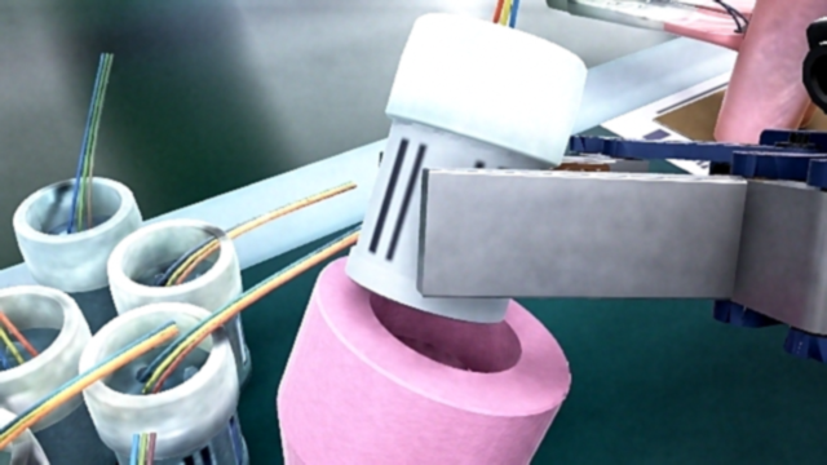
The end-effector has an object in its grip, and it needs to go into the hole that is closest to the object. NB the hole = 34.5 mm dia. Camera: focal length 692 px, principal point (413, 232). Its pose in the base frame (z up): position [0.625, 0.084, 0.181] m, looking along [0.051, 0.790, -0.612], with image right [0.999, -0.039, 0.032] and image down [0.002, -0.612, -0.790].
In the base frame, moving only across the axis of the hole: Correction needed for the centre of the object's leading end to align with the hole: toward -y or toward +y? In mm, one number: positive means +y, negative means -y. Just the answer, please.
2
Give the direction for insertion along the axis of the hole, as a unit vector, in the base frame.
[-0.33, -0.23, -0.92]
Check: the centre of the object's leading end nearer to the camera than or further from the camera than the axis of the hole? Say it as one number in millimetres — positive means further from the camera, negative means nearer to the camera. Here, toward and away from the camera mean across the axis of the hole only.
-4
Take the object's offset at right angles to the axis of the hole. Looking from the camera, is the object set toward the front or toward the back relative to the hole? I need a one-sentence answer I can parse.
It is set toward the front.
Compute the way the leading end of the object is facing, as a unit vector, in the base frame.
[-0.28, -0.48, -0.83]
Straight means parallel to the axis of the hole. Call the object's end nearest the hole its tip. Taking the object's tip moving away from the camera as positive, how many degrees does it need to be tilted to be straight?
14°
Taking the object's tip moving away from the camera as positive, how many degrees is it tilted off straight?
-14°
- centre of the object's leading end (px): (423, 294)
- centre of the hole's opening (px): (446, 320)
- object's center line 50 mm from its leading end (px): (498, 55)
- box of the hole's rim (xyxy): [369, 276, 521, 373]
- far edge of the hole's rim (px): (458, 289)
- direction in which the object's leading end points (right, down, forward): [-0.29, 0.95, 0.11]
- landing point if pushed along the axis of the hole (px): (414, 316)
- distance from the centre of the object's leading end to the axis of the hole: 8 mm
